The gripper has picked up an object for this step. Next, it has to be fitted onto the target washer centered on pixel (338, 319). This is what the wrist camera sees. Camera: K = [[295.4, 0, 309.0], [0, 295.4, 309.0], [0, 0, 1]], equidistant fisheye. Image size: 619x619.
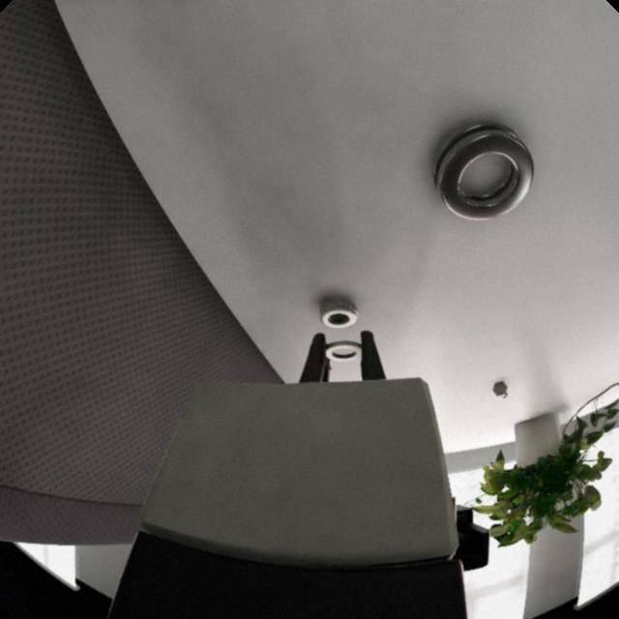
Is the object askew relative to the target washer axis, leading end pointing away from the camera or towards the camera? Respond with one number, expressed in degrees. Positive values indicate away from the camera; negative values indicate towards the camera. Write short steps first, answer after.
If it were straight, the object would be seen about 66° from end-on
It's seen about 66° from end-on
Its rear end leans 66 - 66 = 0°
So: 0
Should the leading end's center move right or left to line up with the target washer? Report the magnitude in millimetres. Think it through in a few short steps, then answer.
Leading end at (343, 349), target washer at (338, 319)
Gap along the axis ≈ 20.8 mm
Pushed straight on, it lands at (342, 311)
Its miss has a component of 4.3 px right
Scale that way ≈ 1.96 px/mm
Offset = 4.3 / 1.96 = 2.2 mm
So: Left, 2.2 mm
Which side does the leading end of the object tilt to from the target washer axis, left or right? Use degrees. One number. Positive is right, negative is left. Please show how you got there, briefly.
Leading end at (343, 349)
10 mm back along its center line: (344, 369)
If it were straight, that would be at (344, 370)
The difference has a component of 0.2 px left
At about 2.22 px/mm, that's 0.2 / 2.22 = 0.1 mm
Its rear end leans asin(0.1 / 10) = 1° that way, so its leading end points right
So: 1
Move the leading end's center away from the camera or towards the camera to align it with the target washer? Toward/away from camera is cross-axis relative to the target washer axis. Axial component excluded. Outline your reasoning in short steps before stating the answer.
Leading end at (343, 349), target washer at (338, 319)
Gap along the axis ≈ 20.8 mm
Pushed straight on, it lands at (342, 311)
Its miss has a component of 7.5 px towards the camera
Scale that way ≈ 1.0 px/mm
Offset = 7.5 / 1.0 = 7.5 mm
So: Away
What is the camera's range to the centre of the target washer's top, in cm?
15.4 cm
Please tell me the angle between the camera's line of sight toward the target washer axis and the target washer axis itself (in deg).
60°
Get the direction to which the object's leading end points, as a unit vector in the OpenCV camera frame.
[0.04, -0.85, 0.53]
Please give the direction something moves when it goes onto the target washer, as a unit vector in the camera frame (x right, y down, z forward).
[0.03, -0.85, 0.53]
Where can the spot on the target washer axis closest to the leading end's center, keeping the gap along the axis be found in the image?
(339, 356)
